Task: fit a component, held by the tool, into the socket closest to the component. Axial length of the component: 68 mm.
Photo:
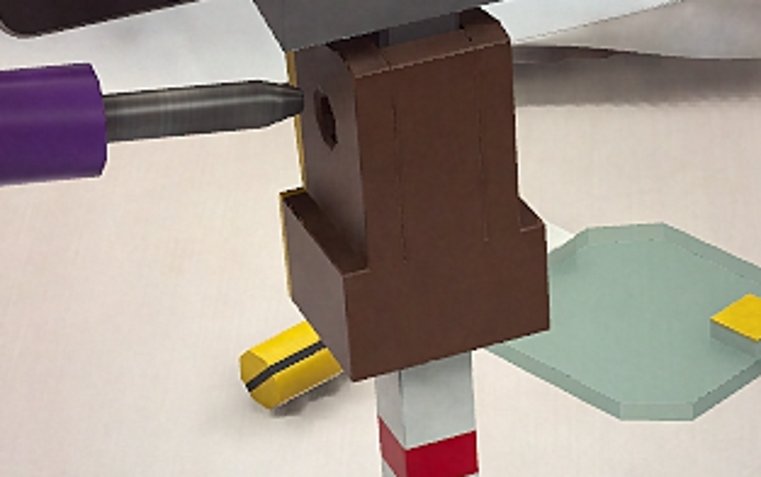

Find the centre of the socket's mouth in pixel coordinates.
(325, 118)
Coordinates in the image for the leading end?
(301, 100)
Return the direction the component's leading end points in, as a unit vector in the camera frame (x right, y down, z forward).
[0.96, -0.12, 0.27]
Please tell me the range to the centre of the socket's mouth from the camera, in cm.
44.4 cm
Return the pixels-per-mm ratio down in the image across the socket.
7.0
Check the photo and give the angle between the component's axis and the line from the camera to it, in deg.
76°
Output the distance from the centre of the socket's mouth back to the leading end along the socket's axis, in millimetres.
2.6 mm
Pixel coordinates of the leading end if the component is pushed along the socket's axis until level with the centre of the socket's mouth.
(318, 96)
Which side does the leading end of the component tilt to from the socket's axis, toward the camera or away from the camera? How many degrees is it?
Toward, 2°
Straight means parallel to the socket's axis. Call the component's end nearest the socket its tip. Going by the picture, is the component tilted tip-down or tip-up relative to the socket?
tip-down
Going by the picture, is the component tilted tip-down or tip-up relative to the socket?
tip-down
